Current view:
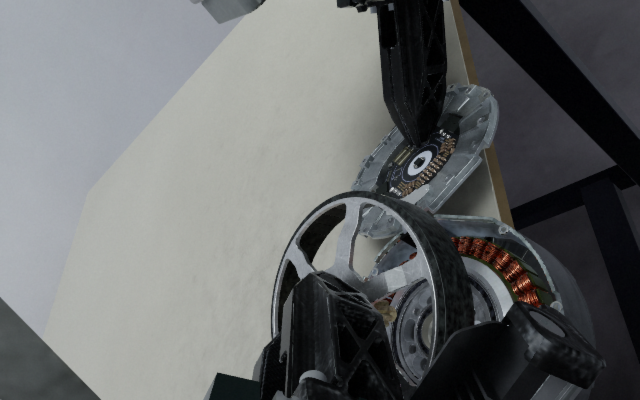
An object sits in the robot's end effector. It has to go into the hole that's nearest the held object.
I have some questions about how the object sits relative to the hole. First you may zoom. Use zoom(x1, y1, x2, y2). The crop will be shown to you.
zoom(360, 240, 480, 360)
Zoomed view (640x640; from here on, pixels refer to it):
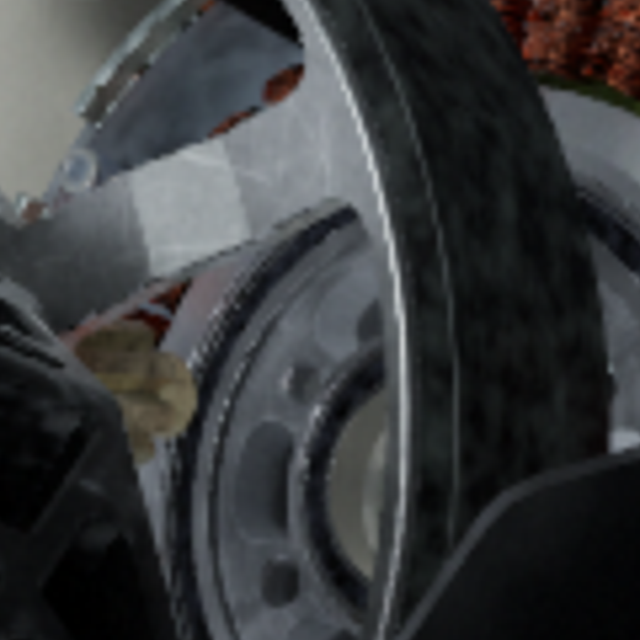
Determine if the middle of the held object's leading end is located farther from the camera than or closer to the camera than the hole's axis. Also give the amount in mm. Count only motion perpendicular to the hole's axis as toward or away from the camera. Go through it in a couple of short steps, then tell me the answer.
Leading end at [163, 394], hole at [415, 482]
Gap along the axis ≈ 15.6 mm
Pushed straight in, it lands at [302, 442]
Its miss has a component of 119.7 px farther from the camera
Scale that way ≈ 11.1 px/mm
Offset = 119.7 / 11.1 = 10.8 mm
So: Farther, 10.8 mm
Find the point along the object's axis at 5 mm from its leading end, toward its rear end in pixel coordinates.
[116, 392]
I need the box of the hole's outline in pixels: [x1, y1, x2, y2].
[330, 377, 505, 591]
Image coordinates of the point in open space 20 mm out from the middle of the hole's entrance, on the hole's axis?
[233, 420]
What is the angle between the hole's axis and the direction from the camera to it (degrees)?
38 degrees
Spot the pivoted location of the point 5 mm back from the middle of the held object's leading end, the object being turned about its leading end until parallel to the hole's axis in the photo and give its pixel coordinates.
[116, 378]
